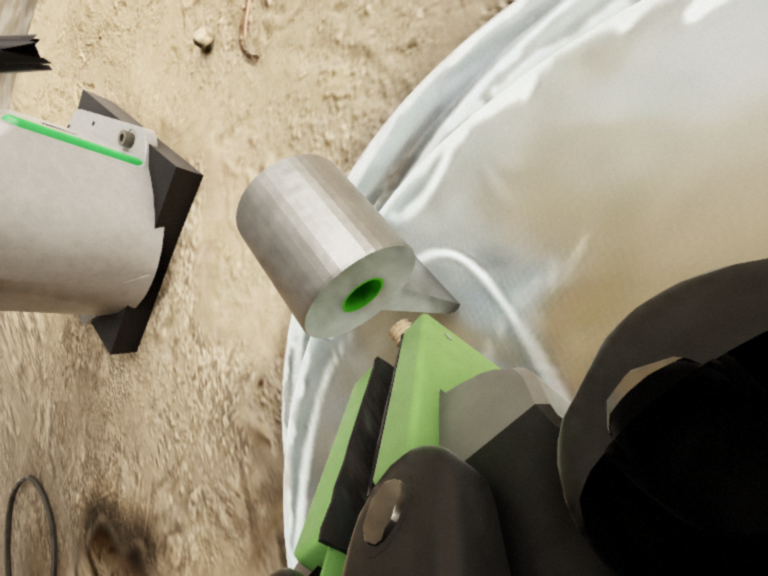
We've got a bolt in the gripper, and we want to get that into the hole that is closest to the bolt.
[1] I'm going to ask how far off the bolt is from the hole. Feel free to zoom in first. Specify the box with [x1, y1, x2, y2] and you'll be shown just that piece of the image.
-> [320, 250, 430, 360]
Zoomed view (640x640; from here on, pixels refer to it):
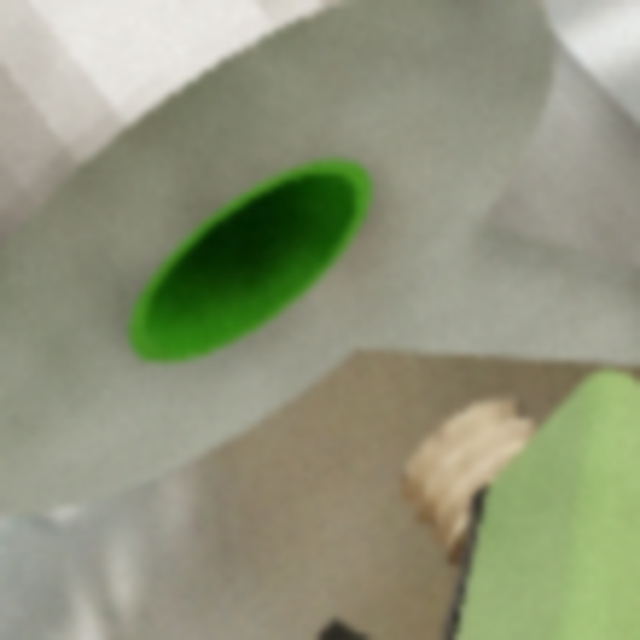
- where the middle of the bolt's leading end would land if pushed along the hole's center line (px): (373, 339)
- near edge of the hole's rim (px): (217, 221)
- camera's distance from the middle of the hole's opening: 6.9 cm
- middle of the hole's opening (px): (252, 264)
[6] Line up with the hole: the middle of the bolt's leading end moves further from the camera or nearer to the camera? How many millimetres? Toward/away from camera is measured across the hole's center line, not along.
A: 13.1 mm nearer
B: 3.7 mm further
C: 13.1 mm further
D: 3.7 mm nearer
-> A
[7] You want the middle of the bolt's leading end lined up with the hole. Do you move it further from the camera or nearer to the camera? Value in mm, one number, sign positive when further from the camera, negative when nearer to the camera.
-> -13.1
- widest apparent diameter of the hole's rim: 258 px
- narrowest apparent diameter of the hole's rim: 103 px
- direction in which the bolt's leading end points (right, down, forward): [-0.57, -0.70, 0.43]
